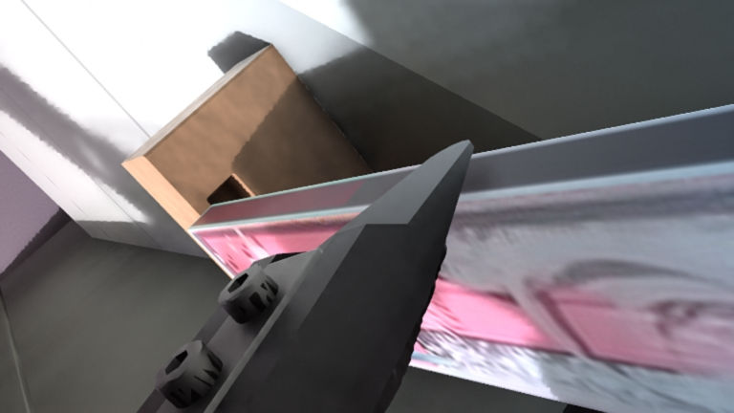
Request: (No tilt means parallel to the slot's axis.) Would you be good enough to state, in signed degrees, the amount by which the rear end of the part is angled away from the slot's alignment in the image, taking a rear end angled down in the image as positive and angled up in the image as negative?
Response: -3.4°

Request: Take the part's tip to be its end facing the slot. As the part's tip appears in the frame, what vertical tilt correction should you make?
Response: Tip tilted up

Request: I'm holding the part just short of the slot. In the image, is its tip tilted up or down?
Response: Down

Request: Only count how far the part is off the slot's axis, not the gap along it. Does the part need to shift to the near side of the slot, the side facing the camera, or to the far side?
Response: far

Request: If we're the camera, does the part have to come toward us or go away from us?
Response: away from us

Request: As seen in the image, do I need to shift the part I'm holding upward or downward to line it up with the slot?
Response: upward

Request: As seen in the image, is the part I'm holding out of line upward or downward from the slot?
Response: downward

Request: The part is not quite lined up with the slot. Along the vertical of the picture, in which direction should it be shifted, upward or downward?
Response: Upward
